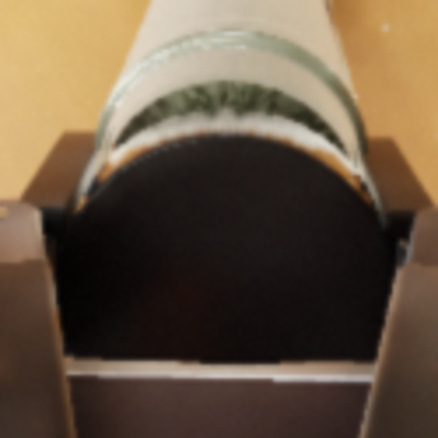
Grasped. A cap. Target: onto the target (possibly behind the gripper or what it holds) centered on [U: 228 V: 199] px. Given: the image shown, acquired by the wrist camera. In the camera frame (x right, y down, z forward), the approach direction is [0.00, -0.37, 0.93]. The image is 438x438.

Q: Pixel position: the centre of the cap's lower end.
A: (228, 257)
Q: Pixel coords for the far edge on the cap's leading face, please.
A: (219, 396)
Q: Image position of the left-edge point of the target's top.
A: (90, 191)
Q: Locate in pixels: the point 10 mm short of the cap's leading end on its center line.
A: (226, 290)
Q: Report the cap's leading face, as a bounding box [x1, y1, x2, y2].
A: [72, 107, 383, 396]
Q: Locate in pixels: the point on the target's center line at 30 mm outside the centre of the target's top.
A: (219, 334)
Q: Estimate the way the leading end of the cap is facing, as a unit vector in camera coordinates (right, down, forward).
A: [0.00, -0.23, 0.97]
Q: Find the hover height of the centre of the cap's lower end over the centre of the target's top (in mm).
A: 5.4
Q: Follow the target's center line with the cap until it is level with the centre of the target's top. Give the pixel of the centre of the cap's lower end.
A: (229, 236)
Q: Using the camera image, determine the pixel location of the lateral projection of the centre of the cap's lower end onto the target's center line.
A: (227, 219)
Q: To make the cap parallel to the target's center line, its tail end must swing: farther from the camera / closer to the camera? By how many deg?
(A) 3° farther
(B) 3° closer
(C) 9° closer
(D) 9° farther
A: D
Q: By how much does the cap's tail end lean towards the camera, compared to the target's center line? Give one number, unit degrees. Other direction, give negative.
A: 9
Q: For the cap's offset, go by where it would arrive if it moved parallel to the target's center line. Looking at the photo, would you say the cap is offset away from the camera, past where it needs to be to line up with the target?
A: Yes
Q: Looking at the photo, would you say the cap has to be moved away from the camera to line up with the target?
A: No
